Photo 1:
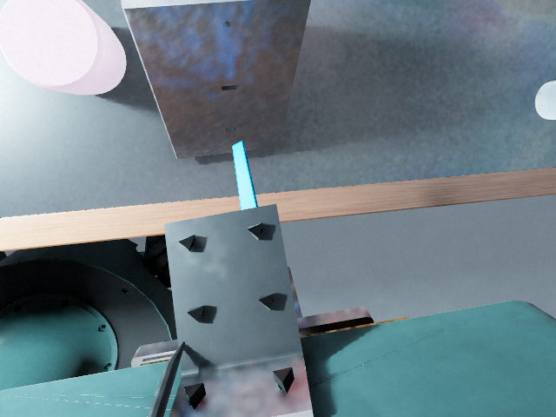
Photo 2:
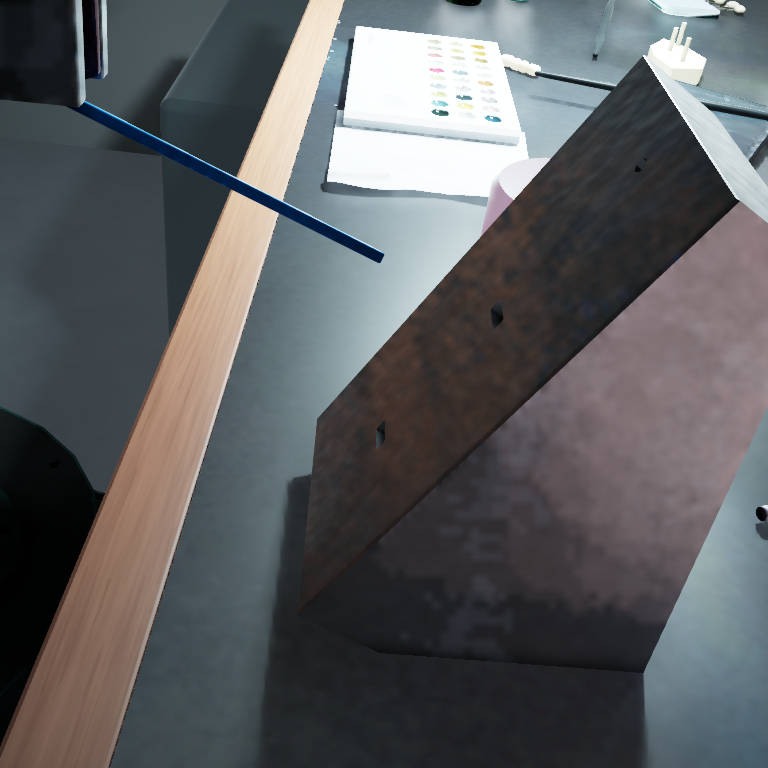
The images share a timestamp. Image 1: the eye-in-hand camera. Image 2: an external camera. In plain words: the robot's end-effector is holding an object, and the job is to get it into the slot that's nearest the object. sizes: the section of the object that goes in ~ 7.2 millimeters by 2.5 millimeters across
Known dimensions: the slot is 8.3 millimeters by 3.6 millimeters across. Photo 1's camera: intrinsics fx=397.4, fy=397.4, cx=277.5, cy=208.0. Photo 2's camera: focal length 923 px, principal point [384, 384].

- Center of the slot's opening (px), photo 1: [229, 87]
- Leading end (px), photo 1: [237, 142]
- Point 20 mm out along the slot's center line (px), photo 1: [234, 122]
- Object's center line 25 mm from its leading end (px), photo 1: [246, 190]
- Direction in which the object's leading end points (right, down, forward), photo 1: [-0.19, -0.97, 0.18]
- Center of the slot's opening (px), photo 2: [496, 314]
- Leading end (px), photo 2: [379, 257]
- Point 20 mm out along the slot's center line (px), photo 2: [426, 268]
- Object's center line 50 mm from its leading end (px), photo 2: [160, 146]
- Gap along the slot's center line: 30 mm
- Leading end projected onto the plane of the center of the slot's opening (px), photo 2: [486, 325]
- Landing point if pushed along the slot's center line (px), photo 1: [229, 92]
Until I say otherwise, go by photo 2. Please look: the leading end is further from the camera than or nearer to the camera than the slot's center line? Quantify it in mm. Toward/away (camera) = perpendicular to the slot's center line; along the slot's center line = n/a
Further, 2 mm
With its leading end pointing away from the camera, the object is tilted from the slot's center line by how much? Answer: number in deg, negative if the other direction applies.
-1
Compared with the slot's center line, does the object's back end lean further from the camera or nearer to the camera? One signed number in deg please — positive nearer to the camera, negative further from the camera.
-1
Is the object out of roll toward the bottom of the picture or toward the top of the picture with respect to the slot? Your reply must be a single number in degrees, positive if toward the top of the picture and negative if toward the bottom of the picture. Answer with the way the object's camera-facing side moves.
26
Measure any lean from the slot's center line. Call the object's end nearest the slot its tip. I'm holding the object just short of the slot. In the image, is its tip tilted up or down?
Up
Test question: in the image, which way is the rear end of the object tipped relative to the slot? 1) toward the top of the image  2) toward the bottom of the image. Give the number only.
2
